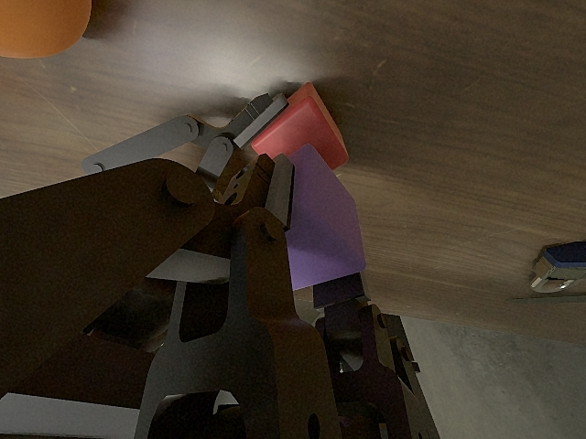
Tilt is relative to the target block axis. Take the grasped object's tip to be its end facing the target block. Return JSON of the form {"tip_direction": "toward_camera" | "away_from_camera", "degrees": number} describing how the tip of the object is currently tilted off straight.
{"tip_direction": "toward_camera", "degrees": 4}
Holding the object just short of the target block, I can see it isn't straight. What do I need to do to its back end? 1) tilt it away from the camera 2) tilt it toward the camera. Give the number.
2
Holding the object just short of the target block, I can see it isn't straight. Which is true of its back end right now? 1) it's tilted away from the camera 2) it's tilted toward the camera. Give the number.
1
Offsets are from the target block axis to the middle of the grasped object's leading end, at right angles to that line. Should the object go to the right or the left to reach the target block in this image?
The left
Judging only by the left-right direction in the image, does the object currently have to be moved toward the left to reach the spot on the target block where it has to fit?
Yes
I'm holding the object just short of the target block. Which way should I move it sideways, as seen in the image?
Left.
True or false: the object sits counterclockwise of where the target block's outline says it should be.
True.
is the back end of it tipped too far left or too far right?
left
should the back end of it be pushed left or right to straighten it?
right
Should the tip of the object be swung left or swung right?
It should be swung left.
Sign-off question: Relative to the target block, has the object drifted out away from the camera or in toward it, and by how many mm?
Out away from the camera, 12 mm
